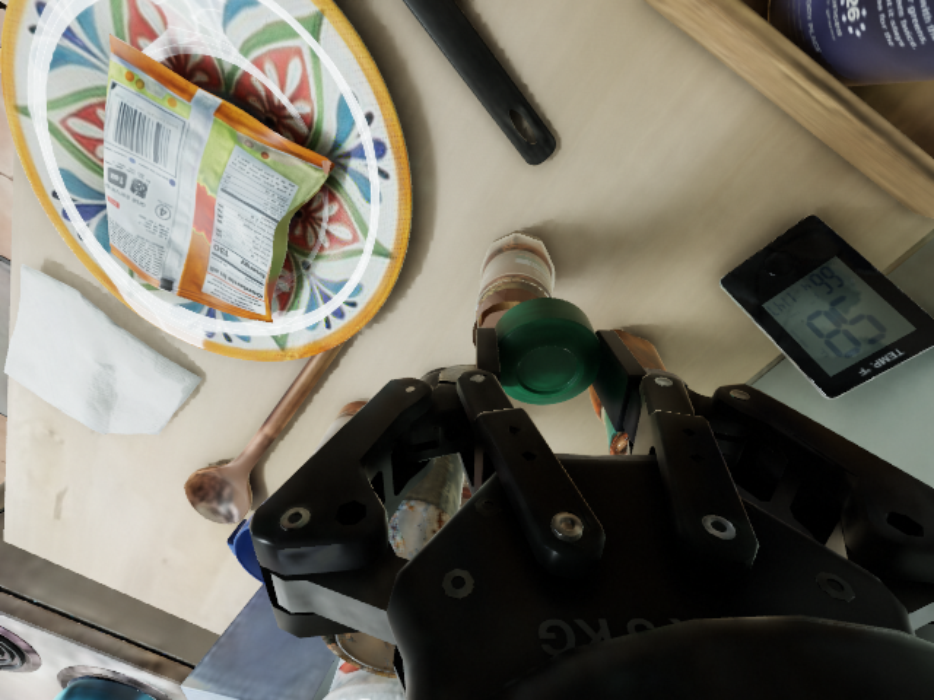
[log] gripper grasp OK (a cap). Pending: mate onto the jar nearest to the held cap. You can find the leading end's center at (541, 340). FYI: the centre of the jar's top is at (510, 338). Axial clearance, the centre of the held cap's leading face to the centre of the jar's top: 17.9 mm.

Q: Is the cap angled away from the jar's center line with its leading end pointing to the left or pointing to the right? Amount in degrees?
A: 5.9 degrees left
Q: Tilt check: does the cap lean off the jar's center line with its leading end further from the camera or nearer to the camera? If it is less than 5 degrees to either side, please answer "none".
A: Nearer
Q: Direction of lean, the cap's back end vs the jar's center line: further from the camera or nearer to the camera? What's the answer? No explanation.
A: Further
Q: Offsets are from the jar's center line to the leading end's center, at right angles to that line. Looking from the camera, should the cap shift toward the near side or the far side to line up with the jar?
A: Far side
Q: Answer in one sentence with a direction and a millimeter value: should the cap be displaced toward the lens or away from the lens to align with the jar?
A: It should be displaced 8.3 mm away from the lens.
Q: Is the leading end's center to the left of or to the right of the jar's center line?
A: Right
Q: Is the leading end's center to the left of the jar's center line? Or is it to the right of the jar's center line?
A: Right
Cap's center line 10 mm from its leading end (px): (544, 355)
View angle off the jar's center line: 27.1 degrees
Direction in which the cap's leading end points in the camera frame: [0.02, -0.60, 0.80]
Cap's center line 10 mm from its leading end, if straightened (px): (542, 352)
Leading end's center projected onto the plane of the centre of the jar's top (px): (540, 321)
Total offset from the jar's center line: 15.4 mm
